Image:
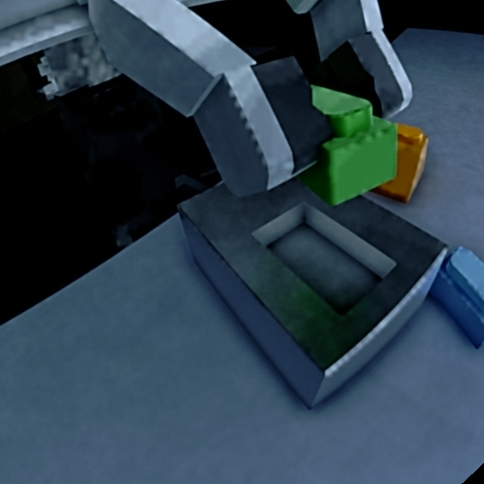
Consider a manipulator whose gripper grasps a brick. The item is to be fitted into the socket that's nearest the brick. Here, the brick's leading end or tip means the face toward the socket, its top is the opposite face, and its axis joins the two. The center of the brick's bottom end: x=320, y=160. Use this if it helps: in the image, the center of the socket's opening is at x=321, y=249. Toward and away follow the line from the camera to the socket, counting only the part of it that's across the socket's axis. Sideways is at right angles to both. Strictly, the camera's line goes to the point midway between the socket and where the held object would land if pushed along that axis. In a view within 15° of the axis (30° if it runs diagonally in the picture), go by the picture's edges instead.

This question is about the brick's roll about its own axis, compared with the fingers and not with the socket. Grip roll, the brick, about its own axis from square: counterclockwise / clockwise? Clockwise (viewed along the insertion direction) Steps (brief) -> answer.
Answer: Across its leading end, its midline runs from x=288, y=171 to x=349, y=149
Square in the fingers, that would run from x=294, y=174 to x=343, y=146
So it's rolled about 14° clockwise
Final answer: clockwise
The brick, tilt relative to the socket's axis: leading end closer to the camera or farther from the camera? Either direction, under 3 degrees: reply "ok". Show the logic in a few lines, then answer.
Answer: Leading end at x=320, y=160
10 mm back along its center line: x=316, y=115
If it were straight, that would be at x=318, y=117
The difference has a component of 1.7 px farther from the camera
At about 2.01 px/mm, that's 1.7 / 2.01 = 0.8 mm
Its top leans asin(0.8 / 10) = 5° that way, so its leading end points closer to the camera
Final answer: closer
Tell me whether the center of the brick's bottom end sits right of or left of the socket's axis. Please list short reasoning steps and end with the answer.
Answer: Leading end at x=320, y=160, socket at x=321, y=249
Gap along the axis ≈ 25.7 mm
Pushed straight in, it lands at x=318, y=244
Its miss has a component of 2.5 px left
Scale that way ≈ 3.72 px/mm
Offset = 2.5 / 3.72 = 0.7 mm
Final answer: left
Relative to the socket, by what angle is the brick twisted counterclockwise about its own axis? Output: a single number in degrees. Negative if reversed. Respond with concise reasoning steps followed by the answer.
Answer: Across its leading end, its midline runs from x=288, y=171 to x=349, y=149
Matched to the socket, that would run from x=294, y=174 to x=343, y=147
So it's rolled about 14° clockwise
Final answer: -14
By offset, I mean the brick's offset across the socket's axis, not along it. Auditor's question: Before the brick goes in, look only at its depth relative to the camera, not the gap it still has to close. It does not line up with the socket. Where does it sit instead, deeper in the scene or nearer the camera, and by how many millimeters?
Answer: Deeper in the scene, 1.8 mm
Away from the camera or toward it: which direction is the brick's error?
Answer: Away from the camera.
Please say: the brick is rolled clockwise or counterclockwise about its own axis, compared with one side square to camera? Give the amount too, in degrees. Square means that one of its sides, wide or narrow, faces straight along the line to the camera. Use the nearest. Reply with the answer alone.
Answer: counterclockwise, 31 degrees
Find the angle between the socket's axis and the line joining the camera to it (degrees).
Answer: 43 degrees
